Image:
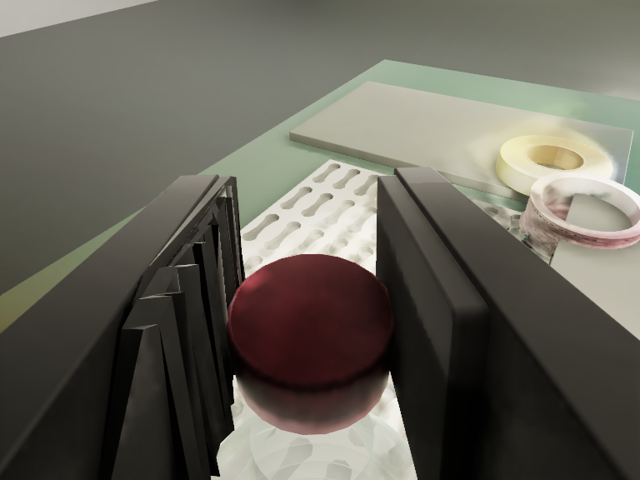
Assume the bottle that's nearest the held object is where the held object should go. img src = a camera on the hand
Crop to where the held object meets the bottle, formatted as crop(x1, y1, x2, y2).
crop(140, 210, 410, 480)
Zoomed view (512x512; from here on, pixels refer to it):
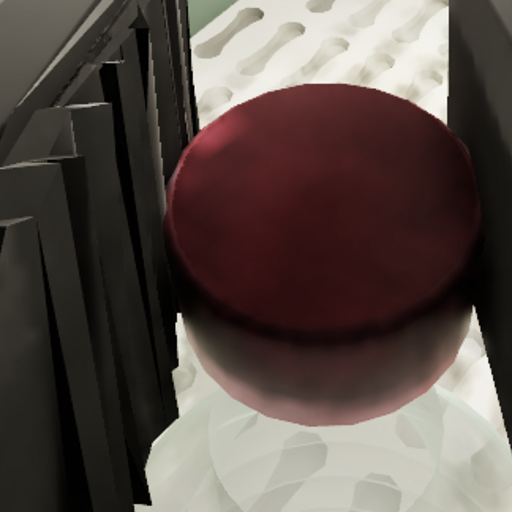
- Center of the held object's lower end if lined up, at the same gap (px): (322, 327)
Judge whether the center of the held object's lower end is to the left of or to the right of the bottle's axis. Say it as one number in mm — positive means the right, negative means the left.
0.6
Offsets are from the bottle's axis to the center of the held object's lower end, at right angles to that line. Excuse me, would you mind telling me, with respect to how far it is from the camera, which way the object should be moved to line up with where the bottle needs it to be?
Nearer the camera
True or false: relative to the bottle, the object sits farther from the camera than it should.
True
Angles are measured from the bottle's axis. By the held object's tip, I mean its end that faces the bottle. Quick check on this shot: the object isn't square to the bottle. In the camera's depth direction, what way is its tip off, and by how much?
Away from the camera, 6.0°
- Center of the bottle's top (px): (325, 419)
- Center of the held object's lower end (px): (327, 289)
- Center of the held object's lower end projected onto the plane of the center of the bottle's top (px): (330, 381)
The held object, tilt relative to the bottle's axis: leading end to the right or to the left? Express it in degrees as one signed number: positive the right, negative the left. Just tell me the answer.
0.3
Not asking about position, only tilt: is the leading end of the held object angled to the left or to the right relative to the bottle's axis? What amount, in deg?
Right, 0.3°
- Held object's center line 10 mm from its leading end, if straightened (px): (325, 210)
